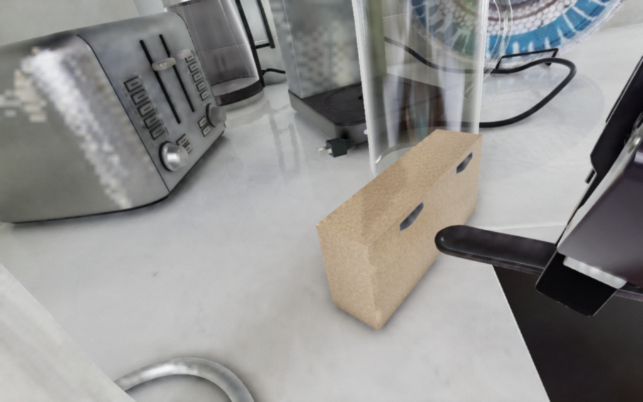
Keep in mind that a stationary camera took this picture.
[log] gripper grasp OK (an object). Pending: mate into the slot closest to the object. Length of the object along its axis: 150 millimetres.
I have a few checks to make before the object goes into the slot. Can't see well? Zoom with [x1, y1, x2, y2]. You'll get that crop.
[340, 70, 600, 330]
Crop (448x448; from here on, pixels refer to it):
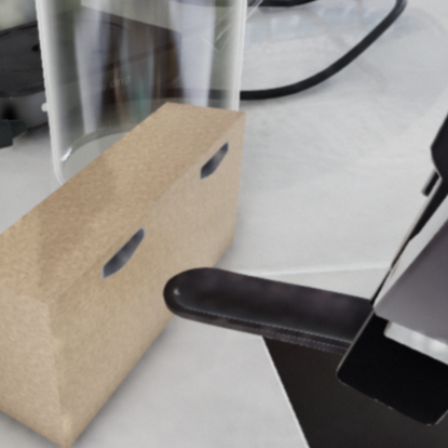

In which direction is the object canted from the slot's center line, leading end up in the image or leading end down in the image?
down

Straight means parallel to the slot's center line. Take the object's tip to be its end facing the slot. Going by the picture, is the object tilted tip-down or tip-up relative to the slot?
tip-down

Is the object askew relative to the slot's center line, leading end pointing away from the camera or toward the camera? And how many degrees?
away, 3°

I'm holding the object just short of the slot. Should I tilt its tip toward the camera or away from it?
Toward the camera.

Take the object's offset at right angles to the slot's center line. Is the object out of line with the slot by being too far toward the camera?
Yes

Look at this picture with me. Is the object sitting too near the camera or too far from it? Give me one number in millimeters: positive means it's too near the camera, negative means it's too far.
+9 mm

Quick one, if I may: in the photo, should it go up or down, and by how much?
Up, 5 mm

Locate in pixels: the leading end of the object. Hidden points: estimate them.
[167, 284]

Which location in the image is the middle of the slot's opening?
[124, 255]

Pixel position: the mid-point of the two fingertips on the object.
[396, 359]

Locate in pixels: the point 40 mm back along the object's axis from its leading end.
[303, 317]

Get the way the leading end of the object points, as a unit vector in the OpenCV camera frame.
[-0.71, -0.16, 0.68]

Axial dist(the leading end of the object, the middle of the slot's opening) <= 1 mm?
no

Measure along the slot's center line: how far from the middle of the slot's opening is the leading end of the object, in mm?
21 mm

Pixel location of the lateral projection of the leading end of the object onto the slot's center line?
[180, 273]

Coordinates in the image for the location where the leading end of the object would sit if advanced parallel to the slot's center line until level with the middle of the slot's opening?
[110, 265]
